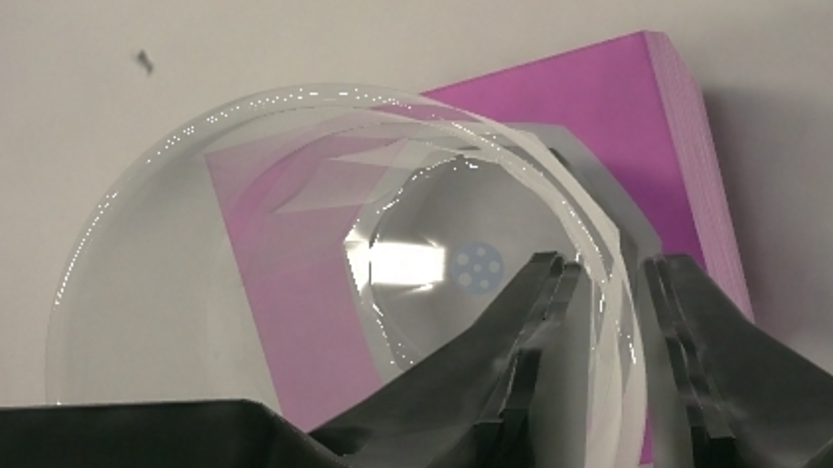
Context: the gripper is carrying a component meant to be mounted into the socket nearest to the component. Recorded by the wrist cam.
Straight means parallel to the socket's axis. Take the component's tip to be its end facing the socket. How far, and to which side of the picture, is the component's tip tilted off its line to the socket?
5.7° to the left
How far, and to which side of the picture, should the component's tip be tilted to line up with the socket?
5.7° to the right
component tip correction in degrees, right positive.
5.7
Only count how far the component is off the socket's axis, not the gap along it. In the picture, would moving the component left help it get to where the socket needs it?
Yes
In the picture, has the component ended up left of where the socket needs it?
No
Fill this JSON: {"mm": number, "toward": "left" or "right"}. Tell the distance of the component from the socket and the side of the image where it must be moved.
{"mm": 4, "toward": "left"}
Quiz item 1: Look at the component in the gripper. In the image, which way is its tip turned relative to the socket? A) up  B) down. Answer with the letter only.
B
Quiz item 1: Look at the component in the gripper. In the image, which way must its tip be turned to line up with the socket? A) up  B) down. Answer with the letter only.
A
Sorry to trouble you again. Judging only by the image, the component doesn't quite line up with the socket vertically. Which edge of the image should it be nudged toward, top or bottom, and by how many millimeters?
Bottom, 11 mm
